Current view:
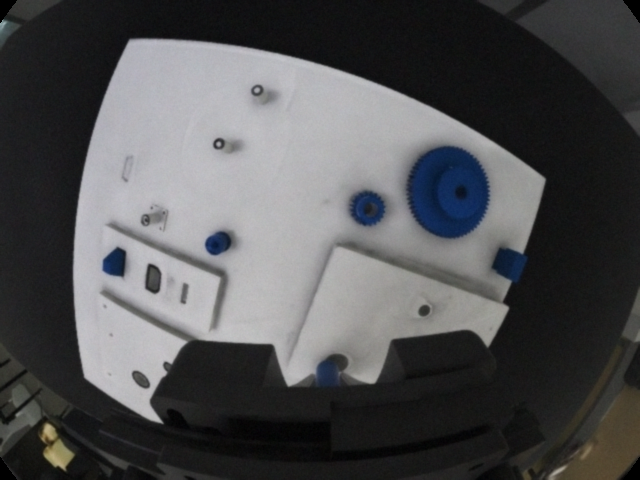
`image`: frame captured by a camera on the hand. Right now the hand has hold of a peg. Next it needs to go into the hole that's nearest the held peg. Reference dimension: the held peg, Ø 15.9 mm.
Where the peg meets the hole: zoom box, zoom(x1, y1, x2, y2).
zoom(280, 320, 380, 420)
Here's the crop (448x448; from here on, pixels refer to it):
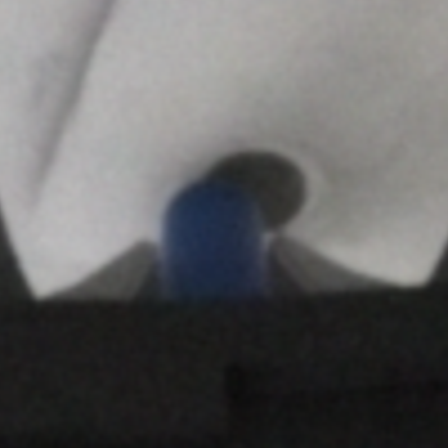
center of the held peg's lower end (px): (212, 223)
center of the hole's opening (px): (252, 193)
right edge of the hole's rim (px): (306, 190)
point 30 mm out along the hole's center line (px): (261, 315)
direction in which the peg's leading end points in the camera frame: [0.01, 0.06, 1.00]
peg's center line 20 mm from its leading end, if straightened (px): (213, 304)
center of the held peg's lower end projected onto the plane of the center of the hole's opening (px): (212, 208)
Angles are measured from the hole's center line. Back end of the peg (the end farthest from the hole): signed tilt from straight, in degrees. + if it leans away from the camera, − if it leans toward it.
-14°
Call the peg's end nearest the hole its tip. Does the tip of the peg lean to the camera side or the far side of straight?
It leans to the far side, by 14°.
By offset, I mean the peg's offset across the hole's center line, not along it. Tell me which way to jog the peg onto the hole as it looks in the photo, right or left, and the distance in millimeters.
Right, 7 millimeters
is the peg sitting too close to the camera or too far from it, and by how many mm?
too far from the camera, 3 mm
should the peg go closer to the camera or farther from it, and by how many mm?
closer to the camera, 3 mm
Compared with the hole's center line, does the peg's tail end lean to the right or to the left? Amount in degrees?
right, 1 degree
